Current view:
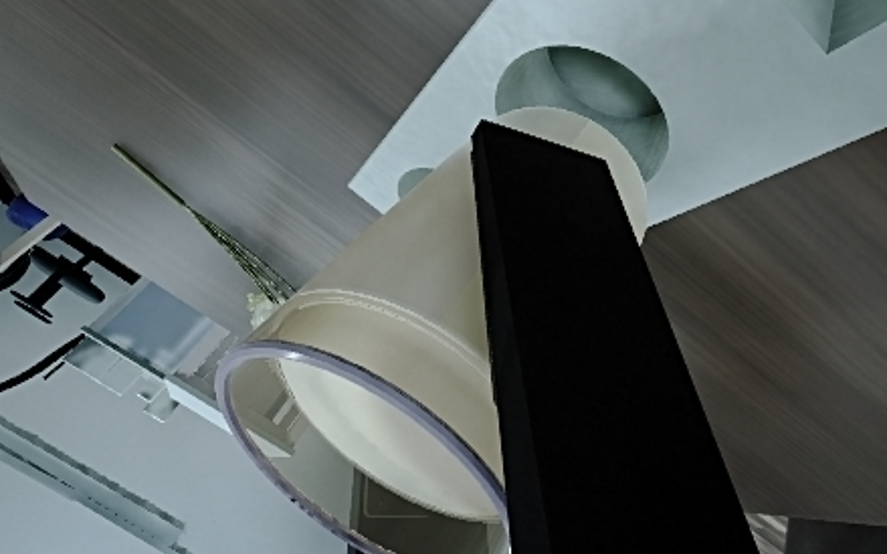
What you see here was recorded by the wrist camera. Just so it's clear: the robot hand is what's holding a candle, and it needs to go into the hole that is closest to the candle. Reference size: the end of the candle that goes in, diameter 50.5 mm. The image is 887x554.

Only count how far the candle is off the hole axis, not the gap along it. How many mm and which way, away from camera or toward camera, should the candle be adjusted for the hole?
3.3 mm toward the camera.
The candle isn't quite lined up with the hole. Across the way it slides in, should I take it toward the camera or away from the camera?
toward
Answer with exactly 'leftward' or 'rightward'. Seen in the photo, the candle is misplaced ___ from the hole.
rightward
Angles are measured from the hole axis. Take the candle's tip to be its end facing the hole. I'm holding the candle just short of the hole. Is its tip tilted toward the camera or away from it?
Away from the camera.
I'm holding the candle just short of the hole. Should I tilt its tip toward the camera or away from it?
Toward the camera.
